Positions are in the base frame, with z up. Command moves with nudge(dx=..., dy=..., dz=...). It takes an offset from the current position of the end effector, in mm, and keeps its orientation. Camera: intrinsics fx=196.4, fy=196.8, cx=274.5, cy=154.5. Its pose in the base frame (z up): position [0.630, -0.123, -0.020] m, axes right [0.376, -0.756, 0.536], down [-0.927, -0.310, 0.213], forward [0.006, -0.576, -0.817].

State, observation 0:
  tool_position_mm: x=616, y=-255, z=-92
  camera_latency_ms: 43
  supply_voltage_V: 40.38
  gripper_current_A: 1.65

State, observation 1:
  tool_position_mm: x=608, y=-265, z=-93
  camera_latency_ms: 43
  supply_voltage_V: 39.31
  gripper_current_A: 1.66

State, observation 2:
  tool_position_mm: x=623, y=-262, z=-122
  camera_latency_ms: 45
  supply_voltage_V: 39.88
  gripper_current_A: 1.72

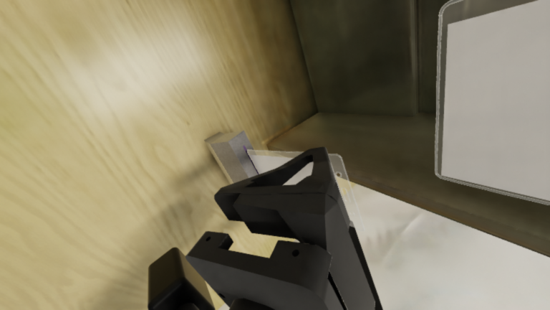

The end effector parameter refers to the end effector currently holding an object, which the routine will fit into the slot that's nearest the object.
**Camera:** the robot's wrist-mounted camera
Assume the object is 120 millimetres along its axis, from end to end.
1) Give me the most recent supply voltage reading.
39.88 V
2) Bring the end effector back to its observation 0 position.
nudge(dx=-7, dy=7, dz=30)
